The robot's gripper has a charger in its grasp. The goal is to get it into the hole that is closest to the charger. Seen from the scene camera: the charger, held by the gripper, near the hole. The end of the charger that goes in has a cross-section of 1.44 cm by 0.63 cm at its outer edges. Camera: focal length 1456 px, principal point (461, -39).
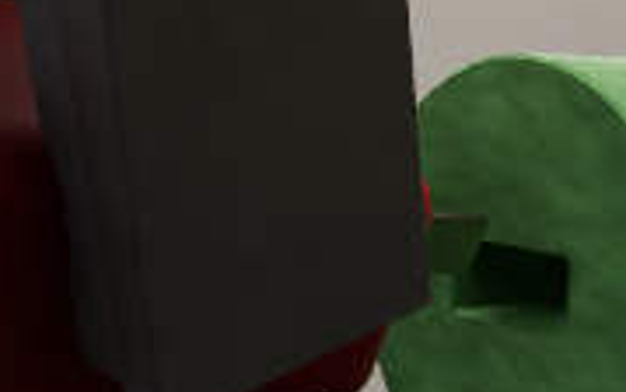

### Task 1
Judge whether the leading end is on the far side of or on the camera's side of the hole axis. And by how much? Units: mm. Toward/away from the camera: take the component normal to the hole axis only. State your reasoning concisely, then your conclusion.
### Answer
Leading end at (439, 210), hole at (508, 285)
Gap along the axis ≈ 1.8 mm
Pushed straight in, it lands at (452, 209)
Its miss has a component of 48.4 px away from the camera
Scale that way ≈ 6.98 px/mm
Offset = 48.4 / 6.98 = 6.9 mm
Answer: Far side, 6.9 mm
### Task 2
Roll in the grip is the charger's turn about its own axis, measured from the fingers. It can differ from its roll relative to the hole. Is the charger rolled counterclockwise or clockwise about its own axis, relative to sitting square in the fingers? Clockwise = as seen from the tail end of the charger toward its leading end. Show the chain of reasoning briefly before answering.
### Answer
Across its leading end, its midline runs from (428, 238) to (450, 182)
Square in the fingers, that would run from (434, 242) to (444, 179)
So it's rolled about 17° clockwise
Answer: Clockwise
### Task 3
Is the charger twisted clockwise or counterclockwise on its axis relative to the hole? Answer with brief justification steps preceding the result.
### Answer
Across its leading end, its midline runs from (428, 238) to (450, 182)
Matched to the hole, that would run from (436, 242) to (442, 178)
So it's rolled about 23° clockwise
Answer: Clockwise
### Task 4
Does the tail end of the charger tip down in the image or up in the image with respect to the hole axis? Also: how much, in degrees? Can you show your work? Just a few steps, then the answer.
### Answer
Leading end at (439, 210)
30 mm back along its center line: (179, 202)
If it were straight, that would be at (178, 228)
The difference has a component of 25.0 px up in the image
At about 11.83 px/mm, that's 25.0 / 11.83 = 2.1 mm
Its tail end leans asin(2.1 / 30) = 4° that way, so its leading end points down in the image
Answer: Up, 4 deg
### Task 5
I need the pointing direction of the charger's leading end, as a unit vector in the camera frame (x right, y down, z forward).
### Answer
[0.73, 0.14, 0.67]
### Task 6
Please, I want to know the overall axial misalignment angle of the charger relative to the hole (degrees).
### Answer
4 deg
